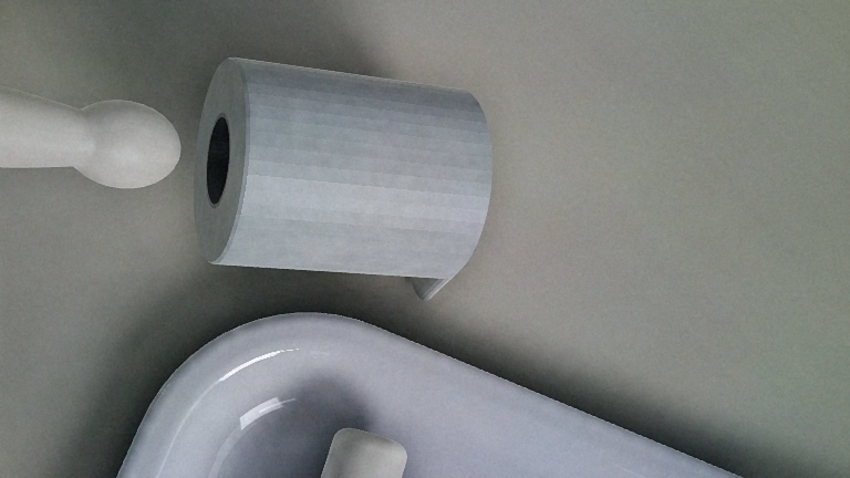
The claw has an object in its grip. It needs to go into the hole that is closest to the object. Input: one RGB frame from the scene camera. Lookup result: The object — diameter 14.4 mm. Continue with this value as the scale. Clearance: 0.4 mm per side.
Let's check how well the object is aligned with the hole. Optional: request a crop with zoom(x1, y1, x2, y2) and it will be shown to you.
zoom(0, 0, 330, 330)
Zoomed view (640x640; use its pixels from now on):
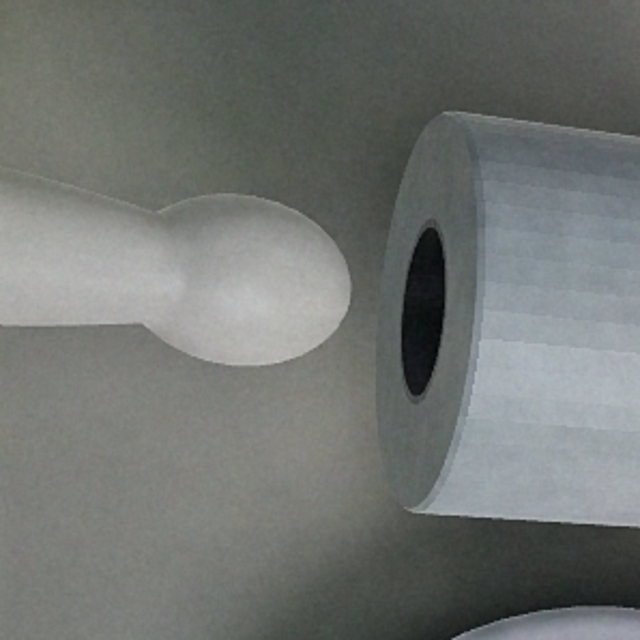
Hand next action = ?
Tilt the object's tail end 16.5° further from the camera, pivoting on its leading end. Shift the object 0.8 mm toward the bottom of the picture and 2.7 mm further from the camera. Then push it straight in.
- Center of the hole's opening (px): (422, 311)
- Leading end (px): (342, 294)
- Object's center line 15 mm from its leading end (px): (180, 272)
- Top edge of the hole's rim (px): (430, 227)
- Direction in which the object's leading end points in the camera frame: [0.75, 0.07, 0.65]
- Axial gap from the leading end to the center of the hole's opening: 7.8 mm
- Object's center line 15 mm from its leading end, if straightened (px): (165, 276)
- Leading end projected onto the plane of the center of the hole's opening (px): (430, 303)
